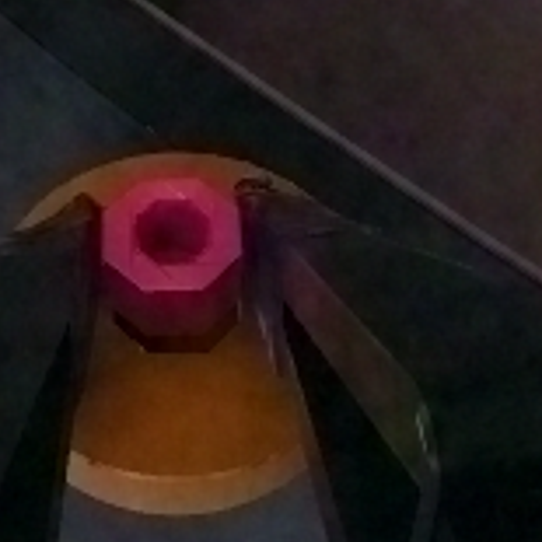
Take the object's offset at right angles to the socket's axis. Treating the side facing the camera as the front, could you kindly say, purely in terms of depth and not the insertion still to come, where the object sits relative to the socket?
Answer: In front of it
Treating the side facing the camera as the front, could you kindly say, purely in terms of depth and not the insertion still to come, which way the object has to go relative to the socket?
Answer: Toward the back
